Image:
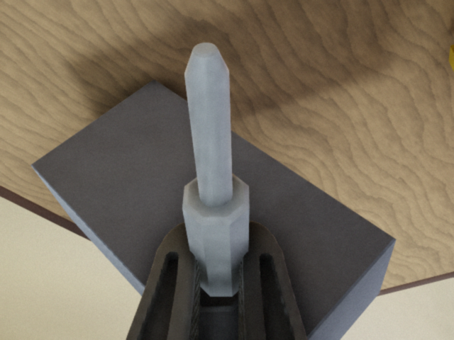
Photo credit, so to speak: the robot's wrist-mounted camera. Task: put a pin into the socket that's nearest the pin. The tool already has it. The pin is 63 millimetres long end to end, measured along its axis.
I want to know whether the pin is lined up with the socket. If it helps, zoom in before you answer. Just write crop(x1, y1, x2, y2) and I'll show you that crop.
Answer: crop(130, 120, 350, 340)
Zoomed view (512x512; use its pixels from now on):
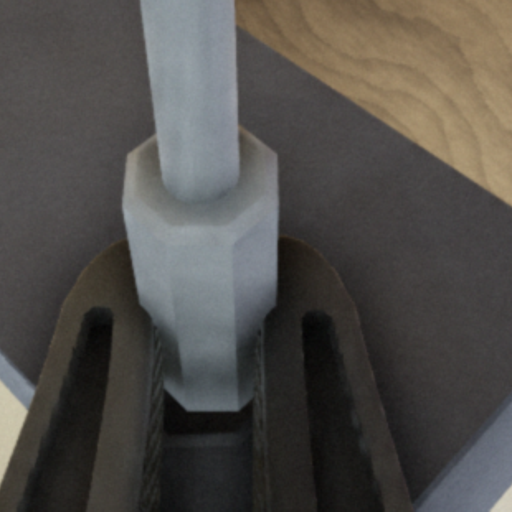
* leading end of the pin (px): (214, 358)
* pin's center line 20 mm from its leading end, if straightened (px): (181, 257)
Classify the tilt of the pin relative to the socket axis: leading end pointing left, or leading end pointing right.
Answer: left
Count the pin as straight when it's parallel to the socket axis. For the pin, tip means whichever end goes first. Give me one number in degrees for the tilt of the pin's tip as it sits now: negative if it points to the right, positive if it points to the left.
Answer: +6°
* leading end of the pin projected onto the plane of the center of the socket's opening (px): (222, 381)
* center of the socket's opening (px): (203, 358)
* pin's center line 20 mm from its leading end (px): (206, 253)
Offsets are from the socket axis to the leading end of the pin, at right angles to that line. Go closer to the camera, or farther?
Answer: Farther.
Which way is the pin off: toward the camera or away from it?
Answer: Toward the camera, 3 mm.
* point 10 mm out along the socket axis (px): (188, 314)
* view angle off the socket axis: 27°
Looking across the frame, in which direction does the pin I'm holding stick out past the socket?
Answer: To the right.
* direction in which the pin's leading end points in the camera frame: [0.03, 0.63, 0.77]
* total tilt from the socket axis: 6°
